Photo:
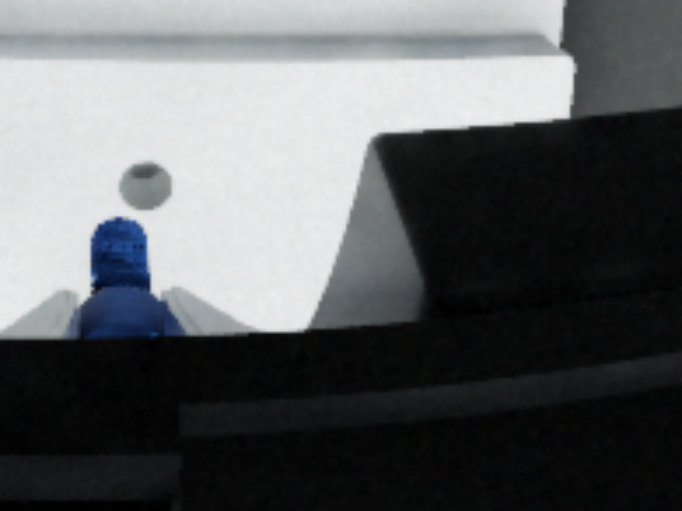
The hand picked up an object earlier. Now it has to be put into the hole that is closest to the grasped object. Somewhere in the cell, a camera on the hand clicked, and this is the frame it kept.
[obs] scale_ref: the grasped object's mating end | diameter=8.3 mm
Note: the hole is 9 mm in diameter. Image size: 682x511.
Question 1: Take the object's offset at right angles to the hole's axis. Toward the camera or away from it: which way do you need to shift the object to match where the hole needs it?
Away
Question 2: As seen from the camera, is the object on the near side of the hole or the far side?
near
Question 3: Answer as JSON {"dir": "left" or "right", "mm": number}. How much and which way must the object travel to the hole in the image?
{"dir": "right", "mm": 4.9}
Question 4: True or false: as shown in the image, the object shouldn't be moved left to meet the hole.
True
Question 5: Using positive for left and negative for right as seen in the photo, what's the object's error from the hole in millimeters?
+4.9 mm
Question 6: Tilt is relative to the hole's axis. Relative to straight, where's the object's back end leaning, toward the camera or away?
It's leaning away from the camera.
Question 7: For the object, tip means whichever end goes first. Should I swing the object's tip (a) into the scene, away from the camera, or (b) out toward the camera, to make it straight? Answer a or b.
a
